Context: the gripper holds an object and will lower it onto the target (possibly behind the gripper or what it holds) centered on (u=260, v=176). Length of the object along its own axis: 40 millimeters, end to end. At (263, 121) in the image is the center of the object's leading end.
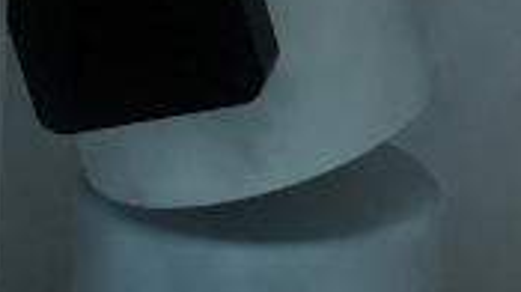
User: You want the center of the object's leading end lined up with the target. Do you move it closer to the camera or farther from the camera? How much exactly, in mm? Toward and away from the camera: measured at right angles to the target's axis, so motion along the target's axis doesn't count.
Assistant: 0.0 mm
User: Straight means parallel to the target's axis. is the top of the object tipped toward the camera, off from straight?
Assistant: yes
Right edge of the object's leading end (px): (442, 73)
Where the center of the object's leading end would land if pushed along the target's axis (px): (261, 176)
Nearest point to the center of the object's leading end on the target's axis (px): (261, 121)
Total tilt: 18.2 degrees
